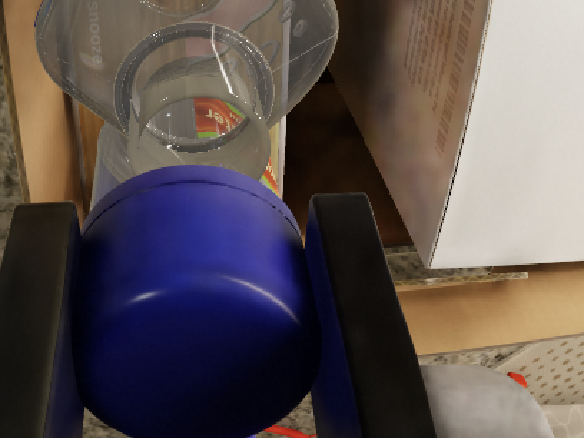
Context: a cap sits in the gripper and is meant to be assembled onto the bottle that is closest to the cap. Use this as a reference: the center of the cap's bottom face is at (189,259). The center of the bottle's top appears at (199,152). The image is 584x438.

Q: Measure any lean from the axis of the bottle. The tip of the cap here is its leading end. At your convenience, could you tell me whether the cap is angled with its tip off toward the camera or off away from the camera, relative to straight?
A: Away

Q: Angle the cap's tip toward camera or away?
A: toward

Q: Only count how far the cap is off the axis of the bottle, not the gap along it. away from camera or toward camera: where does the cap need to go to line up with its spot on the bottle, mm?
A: away from camera, 3.9 mm

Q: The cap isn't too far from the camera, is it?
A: No, it isn't.
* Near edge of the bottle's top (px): (194,87)
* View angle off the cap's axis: 39 degrees
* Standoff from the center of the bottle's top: 33.2 mm
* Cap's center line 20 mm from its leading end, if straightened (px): (196,370)
